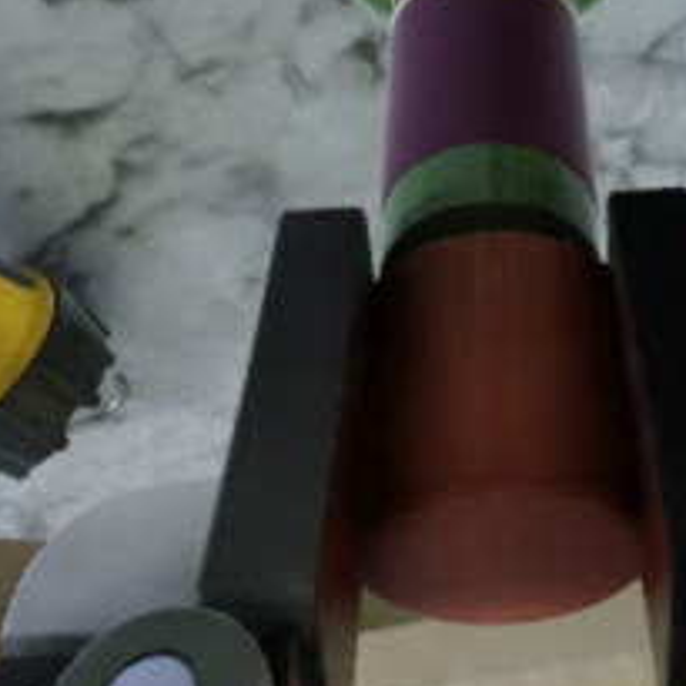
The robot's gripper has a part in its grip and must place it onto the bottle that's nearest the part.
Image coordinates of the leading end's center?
(496, 317)
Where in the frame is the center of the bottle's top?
(491, 282)
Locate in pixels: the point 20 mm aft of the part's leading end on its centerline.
(504, 536)
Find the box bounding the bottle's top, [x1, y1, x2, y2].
[379, 201, 602, 354]
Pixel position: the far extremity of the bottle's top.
(493, 355)
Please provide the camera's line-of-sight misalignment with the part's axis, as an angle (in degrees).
54°
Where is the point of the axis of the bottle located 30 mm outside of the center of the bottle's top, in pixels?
(499, 604)
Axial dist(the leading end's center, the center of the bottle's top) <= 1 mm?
No
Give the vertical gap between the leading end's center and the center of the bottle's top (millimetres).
4.3 mm
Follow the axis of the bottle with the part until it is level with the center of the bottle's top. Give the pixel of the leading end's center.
(495, 280)
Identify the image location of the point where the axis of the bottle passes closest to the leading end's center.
(492, 318)
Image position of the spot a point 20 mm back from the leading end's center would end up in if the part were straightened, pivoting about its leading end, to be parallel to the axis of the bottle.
(502, 527)
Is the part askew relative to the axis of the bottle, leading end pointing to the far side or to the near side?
Near side
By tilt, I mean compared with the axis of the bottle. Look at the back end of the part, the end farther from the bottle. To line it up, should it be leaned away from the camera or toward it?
Toward it
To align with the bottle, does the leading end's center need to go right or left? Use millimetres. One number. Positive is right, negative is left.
-0.4
